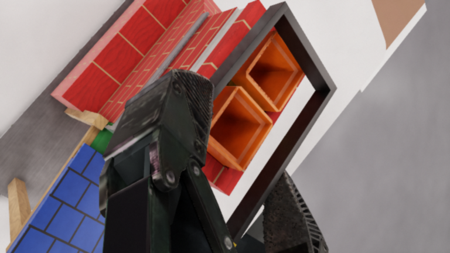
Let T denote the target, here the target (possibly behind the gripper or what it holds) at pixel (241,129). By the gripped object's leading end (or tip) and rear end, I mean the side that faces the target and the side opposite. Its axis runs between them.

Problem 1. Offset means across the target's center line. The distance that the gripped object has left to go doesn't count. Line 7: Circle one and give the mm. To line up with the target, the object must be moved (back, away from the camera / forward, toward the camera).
Back, away from the camera, 4.6 mm

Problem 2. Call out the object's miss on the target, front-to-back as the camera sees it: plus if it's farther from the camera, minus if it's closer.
-4.6 mm

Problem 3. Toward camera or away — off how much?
4.6 mm toward the camera.

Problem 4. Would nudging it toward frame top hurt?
No

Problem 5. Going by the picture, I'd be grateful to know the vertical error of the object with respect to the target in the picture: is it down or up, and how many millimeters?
Down, 3.2 mm

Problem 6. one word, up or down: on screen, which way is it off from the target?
down

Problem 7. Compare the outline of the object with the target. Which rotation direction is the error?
Clockwise

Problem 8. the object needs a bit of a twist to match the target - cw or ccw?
ccw
